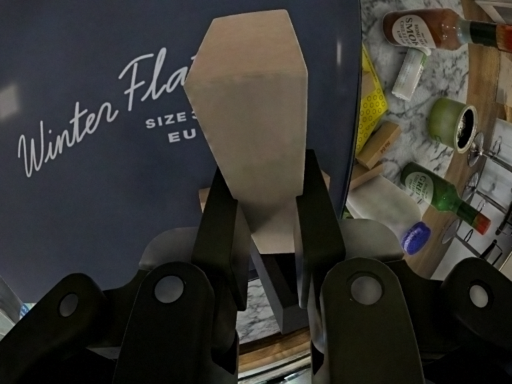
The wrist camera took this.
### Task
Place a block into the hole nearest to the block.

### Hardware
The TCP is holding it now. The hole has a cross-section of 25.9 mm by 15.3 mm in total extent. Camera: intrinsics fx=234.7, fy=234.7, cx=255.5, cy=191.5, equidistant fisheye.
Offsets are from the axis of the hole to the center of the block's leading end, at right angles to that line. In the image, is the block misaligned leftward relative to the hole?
Yes
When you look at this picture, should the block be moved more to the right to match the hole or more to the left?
right
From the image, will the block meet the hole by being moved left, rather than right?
No
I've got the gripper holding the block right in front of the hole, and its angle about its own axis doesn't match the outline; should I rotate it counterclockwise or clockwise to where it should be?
Rotate it 19.5° counterclockwise.
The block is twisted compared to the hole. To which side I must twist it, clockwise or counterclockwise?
Counterclockwise
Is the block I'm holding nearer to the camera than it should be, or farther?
It's nearer than it should be.
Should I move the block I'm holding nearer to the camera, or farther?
I should move it farther.
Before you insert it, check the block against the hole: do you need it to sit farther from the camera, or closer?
Farther
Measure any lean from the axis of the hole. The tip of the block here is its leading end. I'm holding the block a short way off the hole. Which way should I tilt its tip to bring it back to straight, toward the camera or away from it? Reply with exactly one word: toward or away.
toward
